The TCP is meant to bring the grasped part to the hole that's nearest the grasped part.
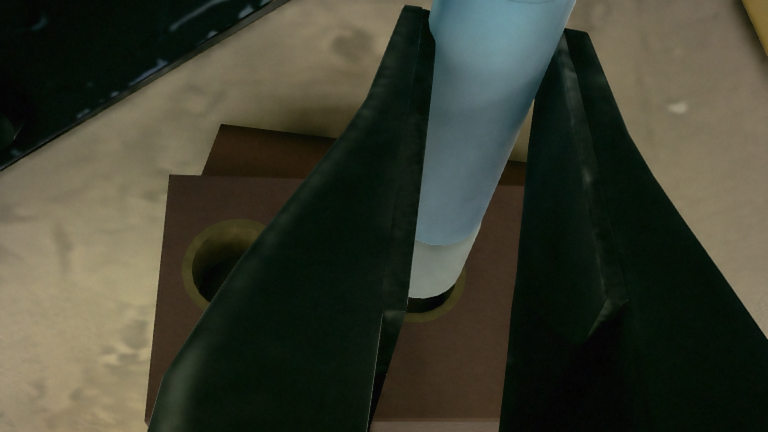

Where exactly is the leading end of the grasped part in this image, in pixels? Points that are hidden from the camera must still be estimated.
(416, 261)
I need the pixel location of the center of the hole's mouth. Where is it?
(413, 271)
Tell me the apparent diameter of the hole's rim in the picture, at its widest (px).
88 px
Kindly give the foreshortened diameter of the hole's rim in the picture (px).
80 px
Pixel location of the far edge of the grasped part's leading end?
(429, 226)
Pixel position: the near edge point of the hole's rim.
(399, 310)
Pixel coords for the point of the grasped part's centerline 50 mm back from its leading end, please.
(458, 132)
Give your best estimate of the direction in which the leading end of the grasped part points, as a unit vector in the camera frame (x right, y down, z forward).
[-0.12, 0.51, 0.85]
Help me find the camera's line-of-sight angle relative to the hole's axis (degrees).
24°
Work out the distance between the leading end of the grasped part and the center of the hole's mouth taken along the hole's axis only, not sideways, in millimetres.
29.3 mm
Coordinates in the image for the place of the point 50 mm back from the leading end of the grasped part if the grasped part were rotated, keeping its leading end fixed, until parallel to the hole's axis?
(456, 151)
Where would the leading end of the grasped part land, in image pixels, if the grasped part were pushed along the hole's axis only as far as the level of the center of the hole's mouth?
(400, 305)
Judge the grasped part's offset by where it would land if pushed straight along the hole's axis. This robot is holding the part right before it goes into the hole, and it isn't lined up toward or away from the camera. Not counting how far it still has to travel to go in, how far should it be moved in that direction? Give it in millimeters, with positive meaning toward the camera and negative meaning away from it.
-10.2 mm
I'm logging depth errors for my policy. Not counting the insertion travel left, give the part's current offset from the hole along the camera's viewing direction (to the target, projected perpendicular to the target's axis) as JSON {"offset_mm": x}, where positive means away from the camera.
{"offset_mm": -10.2}
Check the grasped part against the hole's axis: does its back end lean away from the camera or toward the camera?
away
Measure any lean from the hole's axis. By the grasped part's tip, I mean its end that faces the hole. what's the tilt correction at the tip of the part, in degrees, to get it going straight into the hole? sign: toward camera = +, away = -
-5°
